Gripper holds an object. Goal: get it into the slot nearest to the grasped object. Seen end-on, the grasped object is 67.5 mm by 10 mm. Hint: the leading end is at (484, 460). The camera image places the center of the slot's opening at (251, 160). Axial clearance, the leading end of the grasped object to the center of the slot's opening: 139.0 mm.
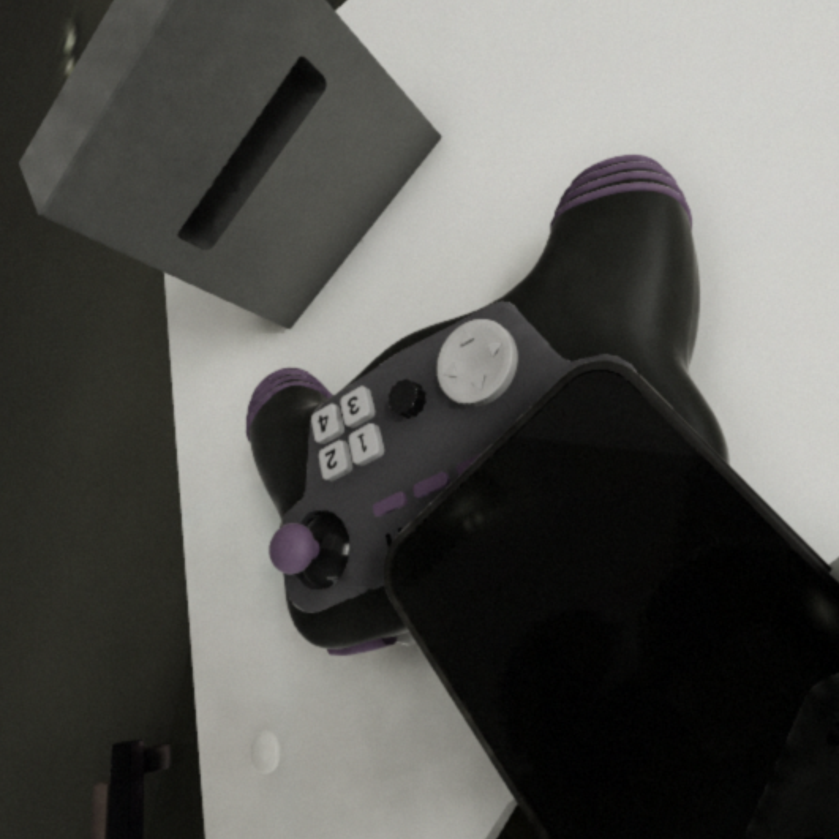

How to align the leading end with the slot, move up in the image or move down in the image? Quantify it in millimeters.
down, 3 mm
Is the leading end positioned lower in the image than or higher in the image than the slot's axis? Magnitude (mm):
higher, 3 mm
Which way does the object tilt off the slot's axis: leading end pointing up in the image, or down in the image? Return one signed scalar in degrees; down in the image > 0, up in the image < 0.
-6
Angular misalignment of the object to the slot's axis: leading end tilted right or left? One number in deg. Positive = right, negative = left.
-2
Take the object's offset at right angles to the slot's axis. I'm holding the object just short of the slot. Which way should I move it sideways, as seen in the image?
Right.
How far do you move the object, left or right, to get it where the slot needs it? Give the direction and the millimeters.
2 mm right
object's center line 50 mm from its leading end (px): (649, 670)
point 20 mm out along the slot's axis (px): (275, 190)
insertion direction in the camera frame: [-0.55, -0.70, 0.46]
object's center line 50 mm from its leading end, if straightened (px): (650, 671)
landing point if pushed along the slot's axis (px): (244, 154)
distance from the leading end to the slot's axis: 3 mm
